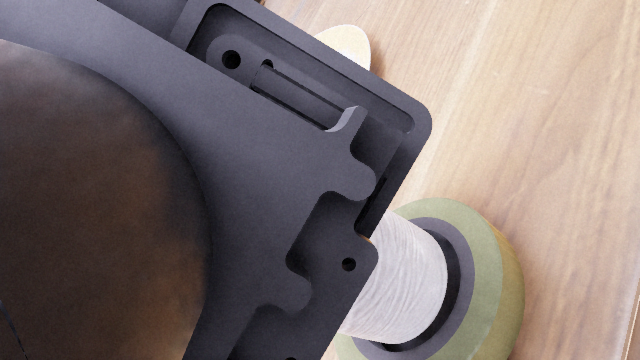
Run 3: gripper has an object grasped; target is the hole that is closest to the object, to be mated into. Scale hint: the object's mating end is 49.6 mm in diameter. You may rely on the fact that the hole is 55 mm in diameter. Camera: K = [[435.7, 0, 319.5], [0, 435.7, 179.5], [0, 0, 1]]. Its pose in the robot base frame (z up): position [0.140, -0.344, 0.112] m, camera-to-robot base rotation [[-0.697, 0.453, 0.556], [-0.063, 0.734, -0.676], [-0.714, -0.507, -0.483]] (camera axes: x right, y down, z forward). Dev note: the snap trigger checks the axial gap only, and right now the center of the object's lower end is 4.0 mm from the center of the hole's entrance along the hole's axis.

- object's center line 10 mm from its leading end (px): [385, 278]
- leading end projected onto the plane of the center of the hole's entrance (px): [407, 288]
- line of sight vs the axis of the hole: 45°
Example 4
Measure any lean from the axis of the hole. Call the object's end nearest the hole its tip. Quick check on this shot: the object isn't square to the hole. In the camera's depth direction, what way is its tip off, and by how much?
Away from the camera, 2°
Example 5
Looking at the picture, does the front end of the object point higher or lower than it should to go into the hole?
higher
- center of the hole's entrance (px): [403, 286]
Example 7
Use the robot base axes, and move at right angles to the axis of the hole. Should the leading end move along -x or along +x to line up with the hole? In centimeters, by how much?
+x, 0.22 cm
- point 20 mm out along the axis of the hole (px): [373, 267]
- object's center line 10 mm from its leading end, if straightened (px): [386, 274]
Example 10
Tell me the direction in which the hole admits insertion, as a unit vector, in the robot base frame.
[0.00, 0.00, -1.00]
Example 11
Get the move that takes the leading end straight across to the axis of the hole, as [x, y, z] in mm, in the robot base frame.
[2.2, -1.6, 0.0]
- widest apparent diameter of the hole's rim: 130 px
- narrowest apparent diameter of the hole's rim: 96 px
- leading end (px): [402, 284]
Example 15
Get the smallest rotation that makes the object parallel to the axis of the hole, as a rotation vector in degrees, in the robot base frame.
[7, -4, 0]
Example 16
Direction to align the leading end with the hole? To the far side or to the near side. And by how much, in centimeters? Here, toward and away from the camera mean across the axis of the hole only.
far side, 0.27 cm
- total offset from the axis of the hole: 0.27 cm
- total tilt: 8°
